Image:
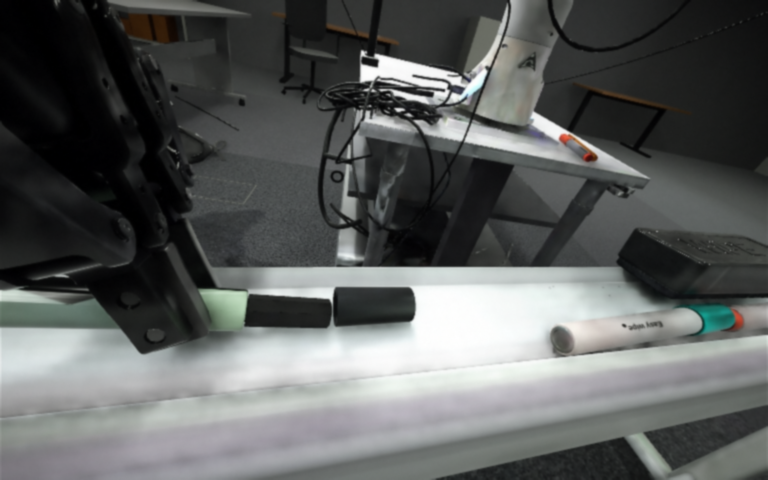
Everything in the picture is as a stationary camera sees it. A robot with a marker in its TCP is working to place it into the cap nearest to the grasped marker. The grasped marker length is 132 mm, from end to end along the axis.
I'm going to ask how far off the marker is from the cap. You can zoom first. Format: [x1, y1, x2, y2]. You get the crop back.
[240, 250, 370, 380]
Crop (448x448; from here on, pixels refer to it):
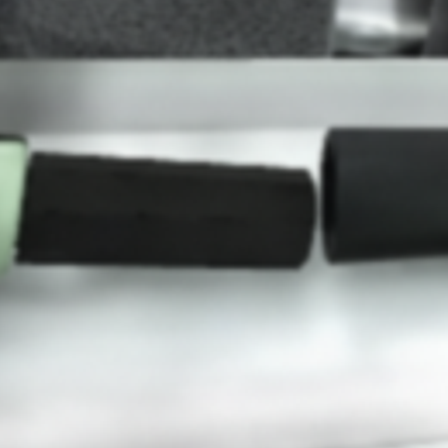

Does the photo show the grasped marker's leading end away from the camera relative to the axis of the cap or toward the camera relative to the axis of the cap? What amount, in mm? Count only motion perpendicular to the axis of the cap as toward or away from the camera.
Unclear from this view: somewhere between 2 mm toward and 14 mm away. A closer look or another angle would help.

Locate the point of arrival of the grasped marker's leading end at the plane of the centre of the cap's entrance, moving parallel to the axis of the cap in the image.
(326, 217)

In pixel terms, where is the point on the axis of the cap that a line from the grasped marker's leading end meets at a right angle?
(303, 196)

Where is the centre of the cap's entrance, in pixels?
(327, 195)

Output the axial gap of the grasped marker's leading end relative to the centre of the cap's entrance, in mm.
3 mm

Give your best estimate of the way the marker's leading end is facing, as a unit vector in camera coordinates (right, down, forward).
[0.89, 0.14, 0.43]

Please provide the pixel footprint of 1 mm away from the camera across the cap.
0.9

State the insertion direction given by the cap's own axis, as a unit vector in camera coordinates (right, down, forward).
[0.96, 0.03, 0.28]

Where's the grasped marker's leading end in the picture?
(302, 218)

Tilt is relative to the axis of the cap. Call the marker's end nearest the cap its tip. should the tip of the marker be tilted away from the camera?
no

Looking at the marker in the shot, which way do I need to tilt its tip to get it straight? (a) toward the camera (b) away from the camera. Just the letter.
a

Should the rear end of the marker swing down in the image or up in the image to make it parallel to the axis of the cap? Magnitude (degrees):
Down, 4.5°

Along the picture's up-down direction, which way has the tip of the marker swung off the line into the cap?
Downward

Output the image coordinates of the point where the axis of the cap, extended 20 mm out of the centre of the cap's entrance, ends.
(178, 200)
